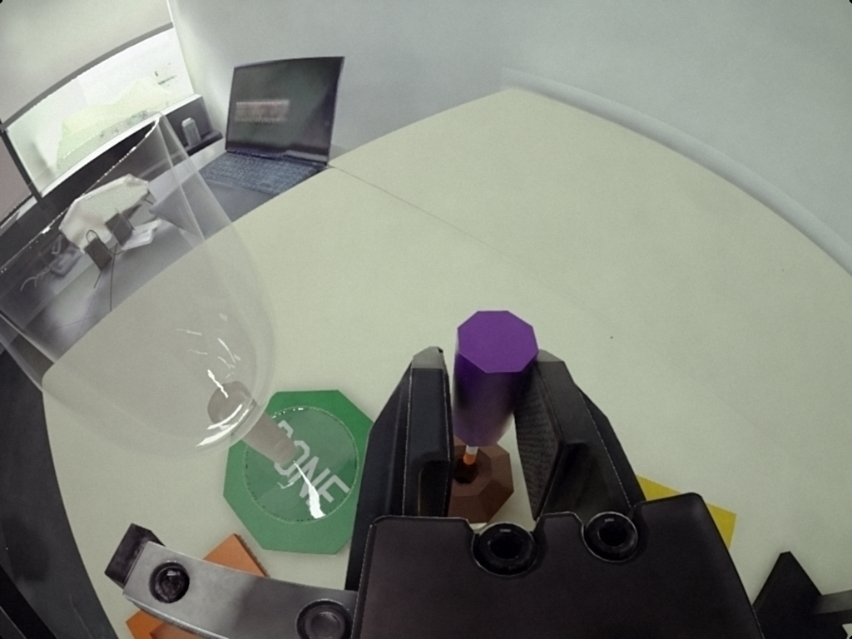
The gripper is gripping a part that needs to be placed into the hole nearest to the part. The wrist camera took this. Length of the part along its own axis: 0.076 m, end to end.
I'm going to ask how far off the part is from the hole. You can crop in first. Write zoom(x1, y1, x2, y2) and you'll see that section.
zoom(430, 420, 530, 520)
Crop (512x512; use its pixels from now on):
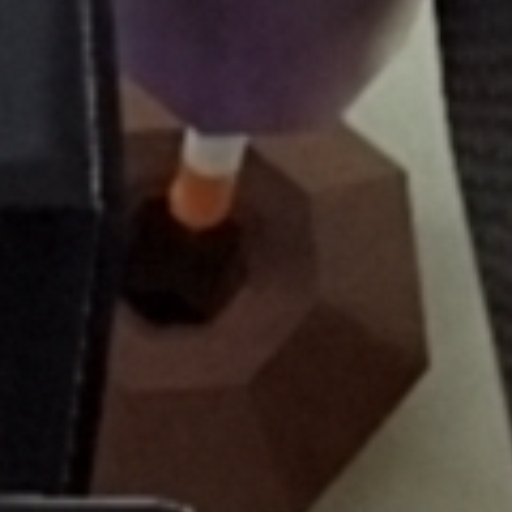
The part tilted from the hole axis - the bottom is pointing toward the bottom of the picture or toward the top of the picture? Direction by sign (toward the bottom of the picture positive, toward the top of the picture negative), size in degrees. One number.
5
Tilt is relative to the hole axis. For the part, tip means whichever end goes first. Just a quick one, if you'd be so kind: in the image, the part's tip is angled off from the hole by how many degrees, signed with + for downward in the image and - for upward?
+5°
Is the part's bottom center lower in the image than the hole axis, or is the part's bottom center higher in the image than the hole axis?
higher
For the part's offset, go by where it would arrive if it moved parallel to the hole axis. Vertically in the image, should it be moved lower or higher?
Lower
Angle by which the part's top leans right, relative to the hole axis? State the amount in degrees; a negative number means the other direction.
1
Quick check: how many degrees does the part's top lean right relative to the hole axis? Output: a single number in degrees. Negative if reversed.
1
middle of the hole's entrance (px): (179, 255)
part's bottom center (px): (198, 208)
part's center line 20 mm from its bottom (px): (224, 106)
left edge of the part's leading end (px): (170, 208)
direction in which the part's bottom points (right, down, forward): [0.01, 0.68, 0.74]
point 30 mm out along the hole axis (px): (212, 151)
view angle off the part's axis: 21°
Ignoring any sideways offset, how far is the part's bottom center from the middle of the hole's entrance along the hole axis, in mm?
Can't tell exactly from nearly end-on: about 4 to 20 mm. A side view would settle it.
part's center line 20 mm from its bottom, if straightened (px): (222, 132)
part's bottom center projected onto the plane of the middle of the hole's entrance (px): (191, 231)
